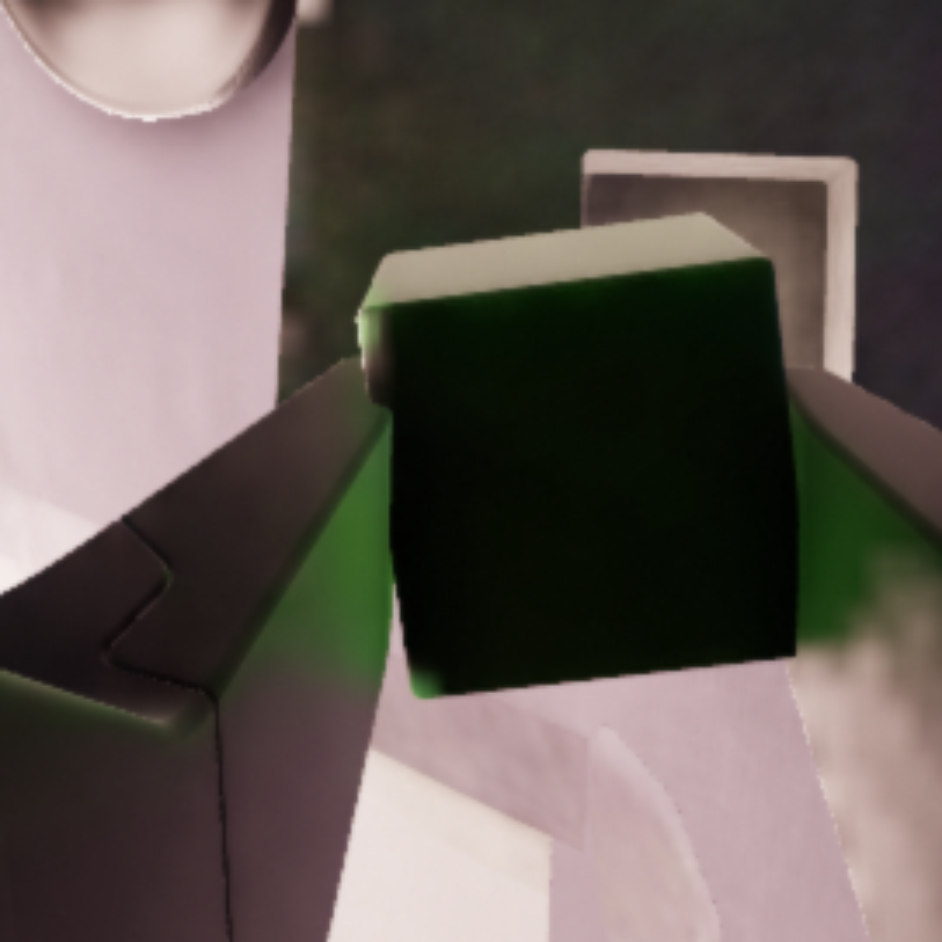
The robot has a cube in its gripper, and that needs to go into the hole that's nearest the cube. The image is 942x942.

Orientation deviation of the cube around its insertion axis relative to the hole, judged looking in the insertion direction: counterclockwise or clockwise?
counterclockwise

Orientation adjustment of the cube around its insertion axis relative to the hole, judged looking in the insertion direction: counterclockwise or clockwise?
clockwise

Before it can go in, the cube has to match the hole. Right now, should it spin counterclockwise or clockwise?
clockwise

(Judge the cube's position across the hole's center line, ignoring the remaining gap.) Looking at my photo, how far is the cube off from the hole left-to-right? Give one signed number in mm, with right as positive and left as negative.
-15 mm

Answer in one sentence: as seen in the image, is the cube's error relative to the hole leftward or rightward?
Its error is leftward.

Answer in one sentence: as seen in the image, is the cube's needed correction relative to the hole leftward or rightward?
Its needed correction is rightward.

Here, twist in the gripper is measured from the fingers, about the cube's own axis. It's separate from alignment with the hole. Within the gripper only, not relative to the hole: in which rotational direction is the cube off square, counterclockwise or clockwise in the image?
Counterclockwise

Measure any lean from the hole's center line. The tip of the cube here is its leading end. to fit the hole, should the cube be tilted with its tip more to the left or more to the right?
right

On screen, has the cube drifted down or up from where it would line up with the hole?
Down

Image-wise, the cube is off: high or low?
Low

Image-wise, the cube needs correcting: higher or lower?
Higher

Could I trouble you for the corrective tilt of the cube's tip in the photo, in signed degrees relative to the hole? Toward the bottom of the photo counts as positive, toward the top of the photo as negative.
+13°

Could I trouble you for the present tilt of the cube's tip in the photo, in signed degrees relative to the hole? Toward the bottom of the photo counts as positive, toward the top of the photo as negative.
-13°

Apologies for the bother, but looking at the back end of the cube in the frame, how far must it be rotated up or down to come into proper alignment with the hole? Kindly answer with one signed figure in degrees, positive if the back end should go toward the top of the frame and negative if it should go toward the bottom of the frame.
+13°
